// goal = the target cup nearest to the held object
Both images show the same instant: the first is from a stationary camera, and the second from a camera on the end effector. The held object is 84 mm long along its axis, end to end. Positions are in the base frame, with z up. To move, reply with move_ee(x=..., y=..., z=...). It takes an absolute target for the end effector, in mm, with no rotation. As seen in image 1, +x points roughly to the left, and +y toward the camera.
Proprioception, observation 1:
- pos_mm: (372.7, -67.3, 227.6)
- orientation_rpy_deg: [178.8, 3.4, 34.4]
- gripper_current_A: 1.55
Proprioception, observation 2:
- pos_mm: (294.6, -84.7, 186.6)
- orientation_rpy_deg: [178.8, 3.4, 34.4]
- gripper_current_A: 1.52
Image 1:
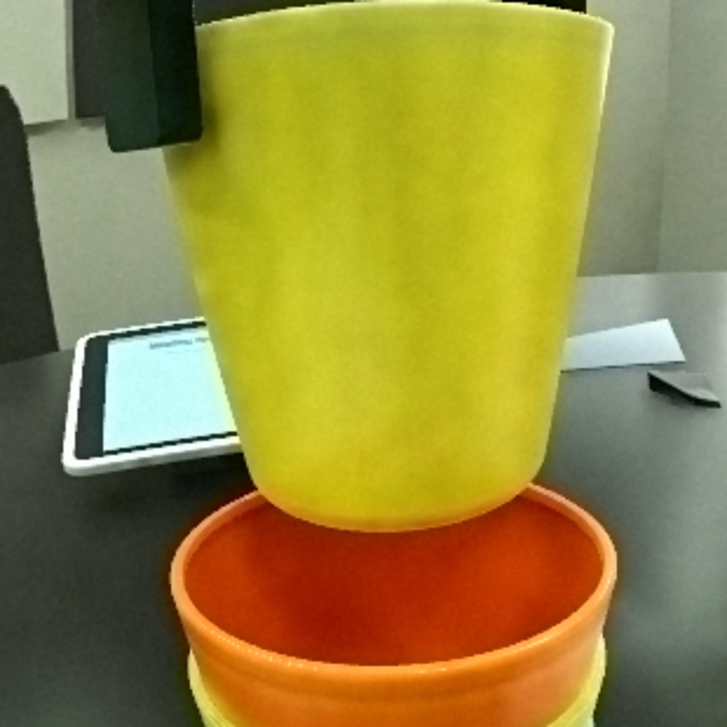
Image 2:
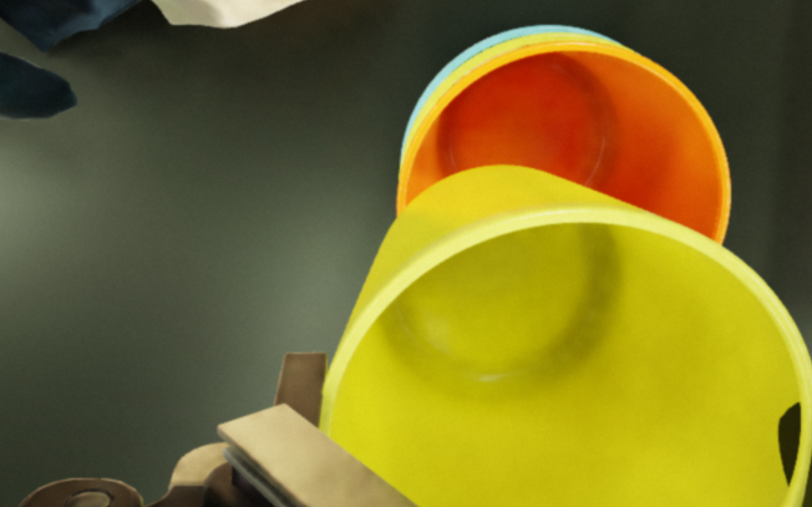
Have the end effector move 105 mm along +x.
move_ee(x=399.6, y=-84.7, z=186.6)
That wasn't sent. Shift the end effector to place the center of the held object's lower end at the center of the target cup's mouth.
move_ee(x=297.6, y=-62.5, z=182.4)
